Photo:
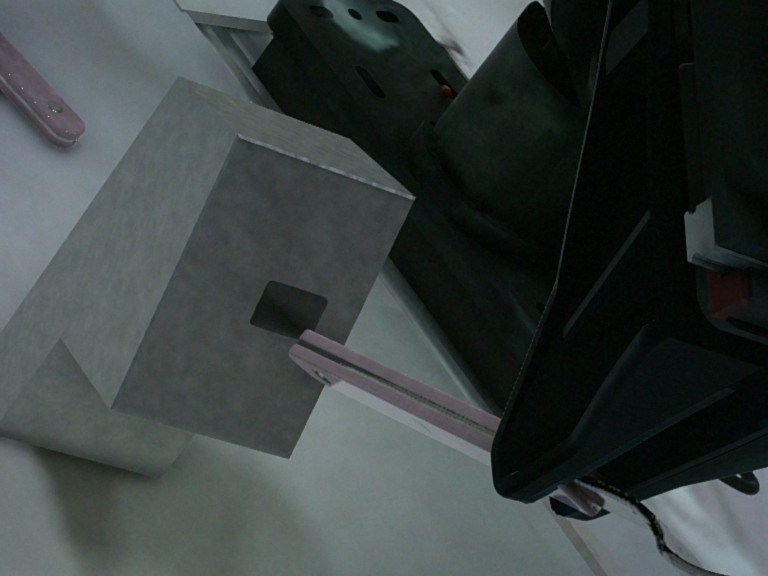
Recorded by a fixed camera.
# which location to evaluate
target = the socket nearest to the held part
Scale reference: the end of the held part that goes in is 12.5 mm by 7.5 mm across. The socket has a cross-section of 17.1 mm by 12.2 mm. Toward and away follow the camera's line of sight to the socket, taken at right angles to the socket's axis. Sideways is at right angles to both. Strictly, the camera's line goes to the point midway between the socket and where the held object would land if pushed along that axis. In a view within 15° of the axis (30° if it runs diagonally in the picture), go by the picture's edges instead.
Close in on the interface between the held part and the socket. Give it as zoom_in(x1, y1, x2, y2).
zoom_in(190, 220, 430, 460)
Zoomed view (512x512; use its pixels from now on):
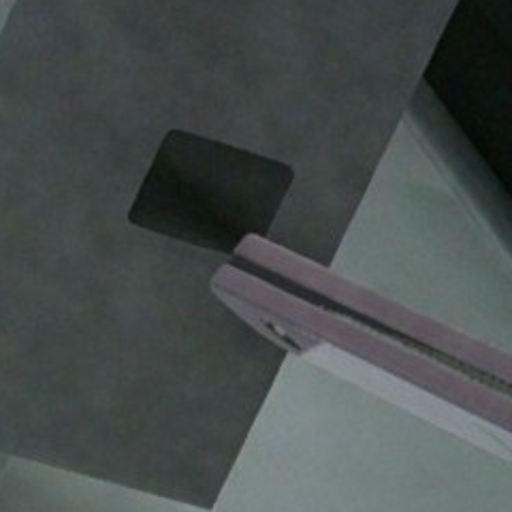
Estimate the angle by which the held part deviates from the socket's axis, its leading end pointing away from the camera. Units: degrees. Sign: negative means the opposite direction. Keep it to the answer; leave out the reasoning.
+5
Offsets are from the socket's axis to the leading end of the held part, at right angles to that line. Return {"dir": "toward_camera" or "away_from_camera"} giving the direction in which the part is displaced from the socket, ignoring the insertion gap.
{"dir": "away_from_camera"}
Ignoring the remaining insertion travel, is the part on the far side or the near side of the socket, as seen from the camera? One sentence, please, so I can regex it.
It is on the far side.
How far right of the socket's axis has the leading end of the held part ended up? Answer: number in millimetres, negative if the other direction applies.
-3
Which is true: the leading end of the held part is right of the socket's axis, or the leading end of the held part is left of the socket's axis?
left
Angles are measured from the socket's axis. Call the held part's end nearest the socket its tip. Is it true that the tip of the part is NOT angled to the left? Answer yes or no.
no
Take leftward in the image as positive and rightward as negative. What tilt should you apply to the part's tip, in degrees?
-11°
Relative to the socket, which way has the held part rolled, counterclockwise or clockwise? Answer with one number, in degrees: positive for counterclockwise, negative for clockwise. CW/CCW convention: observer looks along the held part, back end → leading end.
-21
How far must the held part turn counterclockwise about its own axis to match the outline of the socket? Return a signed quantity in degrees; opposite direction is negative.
+21
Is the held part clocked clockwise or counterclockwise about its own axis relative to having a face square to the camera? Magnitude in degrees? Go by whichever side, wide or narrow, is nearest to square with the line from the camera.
clockwise, 13°
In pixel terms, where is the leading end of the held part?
[250, 282]
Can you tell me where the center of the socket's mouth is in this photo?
[211, 195]
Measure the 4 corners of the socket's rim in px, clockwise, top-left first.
[169, 125], [298, 167], [252, 263], [123, 222]
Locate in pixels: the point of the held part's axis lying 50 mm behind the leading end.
[477, 394]
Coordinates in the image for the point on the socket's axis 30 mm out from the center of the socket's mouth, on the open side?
[314, 308]
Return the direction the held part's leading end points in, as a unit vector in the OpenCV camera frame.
[-0.48, -0.20, 0.85]
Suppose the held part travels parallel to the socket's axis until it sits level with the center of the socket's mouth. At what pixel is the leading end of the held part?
[196, 222]
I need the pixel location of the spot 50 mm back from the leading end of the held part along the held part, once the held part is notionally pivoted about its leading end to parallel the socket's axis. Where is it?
[435, 490]
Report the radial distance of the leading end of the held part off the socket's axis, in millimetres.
4 mm
